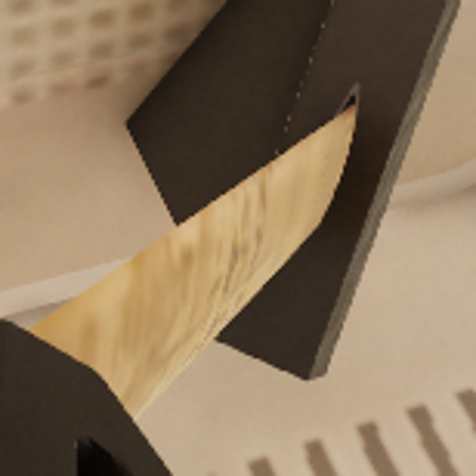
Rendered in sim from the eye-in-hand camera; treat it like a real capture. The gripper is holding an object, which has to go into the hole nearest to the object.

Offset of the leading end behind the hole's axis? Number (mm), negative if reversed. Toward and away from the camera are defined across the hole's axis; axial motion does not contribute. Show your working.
Leading end at (337, 165), hole at (331, 157)
Gap along the axis ≈ 5.0 mm
Pushed straight in, it lands at (342, 166)
Its miss has a component of 12.0 px toward the viewer
Scale that way ≈ 3.83 px/mm
Offset = 12.0 / 3.83 = 3.1 mm
Answer: -3.1
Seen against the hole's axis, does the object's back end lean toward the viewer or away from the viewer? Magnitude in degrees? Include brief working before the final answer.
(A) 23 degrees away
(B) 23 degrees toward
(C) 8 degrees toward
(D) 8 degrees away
Leading end at (337, 165)
50 mm back along its center line: (302, 196)
If it were straight, that would be at (274, 158)
The difference has a component of 31.5 px toward the viewer
At about 4.39 px/mm, that's 31.5 / 4.39 = 7.2 mm
Its back end leans asin(7.2 / 50) = 8° that way, so its leading end points away from the viewer
Answer: C
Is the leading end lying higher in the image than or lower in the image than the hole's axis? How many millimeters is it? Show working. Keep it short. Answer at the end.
Leading end at (337, 165), hole at (331, 157)
Gap along the axis ≈ 5.0 mm
Pushed straight in, it lands at (342, 166)
Its miss has a component of 7.1 px toward the bottom of the picture
Scale that way ≈ 3.99 px/mm
Offset = 7.1 / 3.99 = 1.8 mm
Answer: 1.8 mm lower
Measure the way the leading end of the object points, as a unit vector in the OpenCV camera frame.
[0.19, -0.04, 0.98]
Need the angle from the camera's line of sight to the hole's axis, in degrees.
16
